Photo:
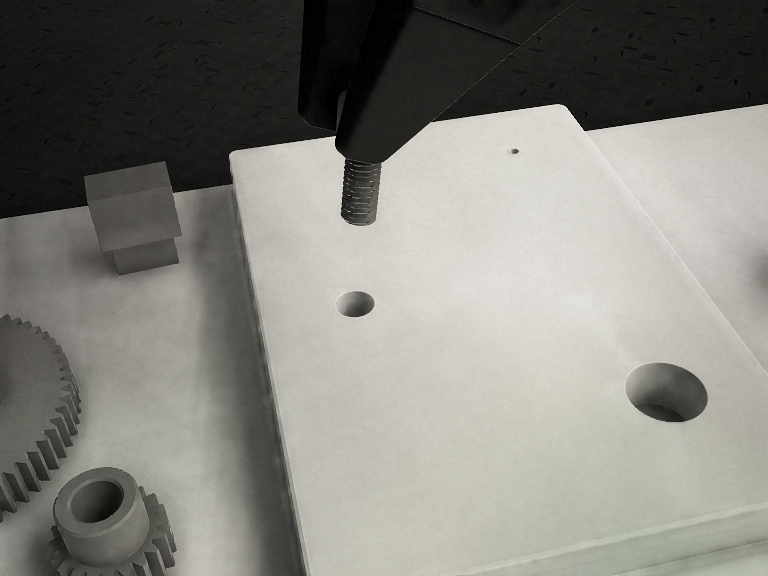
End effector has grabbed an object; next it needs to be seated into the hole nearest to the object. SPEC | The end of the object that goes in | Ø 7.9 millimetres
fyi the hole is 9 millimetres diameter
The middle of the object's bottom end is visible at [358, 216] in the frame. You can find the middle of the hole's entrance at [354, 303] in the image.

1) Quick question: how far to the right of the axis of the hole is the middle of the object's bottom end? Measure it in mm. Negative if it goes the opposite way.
+2
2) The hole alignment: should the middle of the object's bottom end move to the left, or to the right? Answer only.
left
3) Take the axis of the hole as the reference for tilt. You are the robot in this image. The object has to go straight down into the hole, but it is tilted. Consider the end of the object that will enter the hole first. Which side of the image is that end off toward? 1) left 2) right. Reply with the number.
1
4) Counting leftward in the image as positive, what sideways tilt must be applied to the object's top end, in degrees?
7.1°
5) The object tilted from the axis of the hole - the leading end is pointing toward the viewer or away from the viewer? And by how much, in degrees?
toward, 4.4°
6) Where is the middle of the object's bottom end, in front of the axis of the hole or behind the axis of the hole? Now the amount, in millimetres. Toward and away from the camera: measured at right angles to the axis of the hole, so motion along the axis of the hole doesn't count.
behind, 1 mm
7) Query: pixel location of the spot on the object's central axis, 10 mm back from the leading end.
[361, 177]
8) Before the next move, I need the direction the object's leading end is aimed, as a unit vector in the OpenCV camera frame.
[-0.09, 0.80, 0.59]
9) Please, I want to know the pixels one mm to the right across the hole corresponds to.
4.2
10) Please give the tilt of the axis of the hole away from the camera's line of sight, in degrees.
47.7°
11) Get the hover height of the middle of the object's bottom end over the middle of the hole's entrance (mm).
25 mm
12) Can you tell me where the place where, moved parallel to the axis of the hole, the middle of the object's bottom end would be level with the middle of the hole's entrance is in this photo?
[362, 299]
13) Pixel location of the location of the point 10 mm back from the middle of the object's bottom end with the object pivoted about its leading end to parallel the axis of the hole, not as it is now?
[356, 179]
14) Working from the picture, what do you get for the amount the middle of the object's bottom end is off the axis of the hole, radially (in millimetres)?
2 mm
